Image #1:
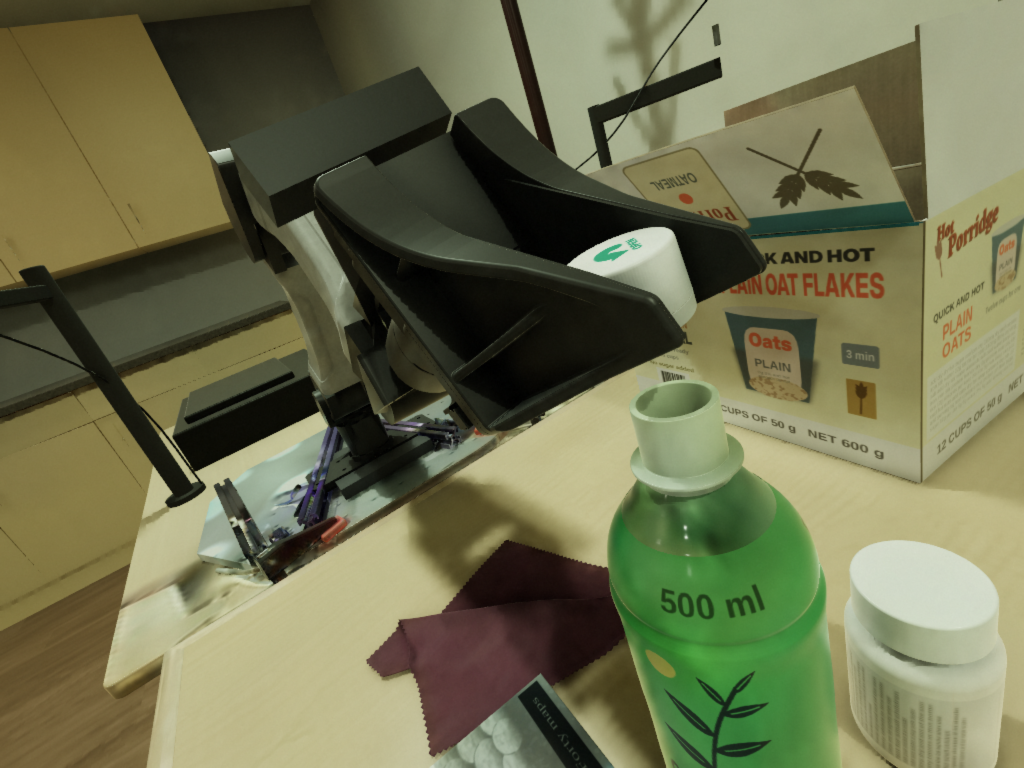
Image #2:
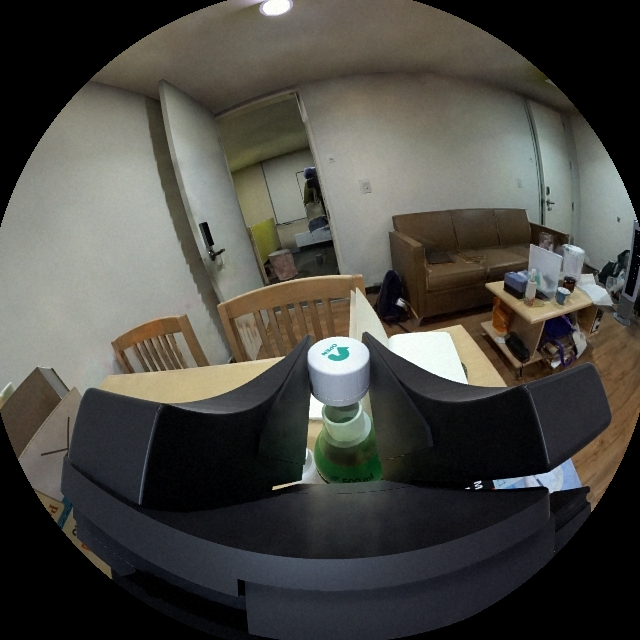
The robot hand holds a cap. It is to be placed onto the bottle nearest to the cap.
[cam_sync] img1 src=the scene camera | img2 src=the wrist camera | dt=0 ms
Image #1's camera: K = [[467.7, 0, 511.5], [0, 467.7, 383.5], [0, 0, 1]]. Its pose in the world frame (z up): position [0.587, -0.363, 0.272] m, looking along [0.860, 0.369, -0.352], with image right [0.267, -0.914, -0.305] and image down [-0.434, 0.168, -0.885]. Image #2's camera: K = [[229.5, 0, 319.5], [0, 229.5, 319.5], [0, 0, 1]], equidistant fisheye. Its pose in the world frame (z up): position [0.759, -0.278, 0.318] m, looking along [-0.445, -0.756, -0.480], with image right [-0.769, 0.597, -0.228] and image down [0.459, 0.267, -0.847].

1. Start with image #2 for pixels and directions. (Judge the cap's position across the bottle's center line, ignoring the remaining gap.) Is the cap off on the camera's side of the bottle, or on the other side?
the camera's side
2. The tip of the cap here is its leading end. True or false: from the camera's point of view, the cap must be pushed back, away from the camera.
True
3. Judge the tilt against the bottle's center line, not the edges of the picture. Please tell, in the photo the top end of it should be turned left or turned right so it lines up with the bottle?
left
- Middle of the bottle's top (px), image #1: (672, 398)
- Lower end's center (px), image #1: (638, 320)
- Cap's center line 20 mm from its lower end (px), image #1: (615, 253)
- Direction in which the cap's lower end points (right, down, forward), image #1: [0.41, 0.80, 0.43]
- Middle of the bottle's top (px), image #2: (341, 408)
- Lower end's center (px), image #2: (339, 384)
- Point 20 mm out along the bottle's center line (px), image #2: (335, 387)
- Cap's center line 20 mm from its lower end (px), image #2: (338, 353)
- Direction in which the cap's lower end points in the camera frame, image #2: [0.07, 0.88, 0.48]
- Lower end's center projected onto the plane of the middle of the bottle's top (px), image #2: (346, 412)
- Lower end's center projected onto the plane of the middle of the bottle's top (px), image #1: (656, 401)
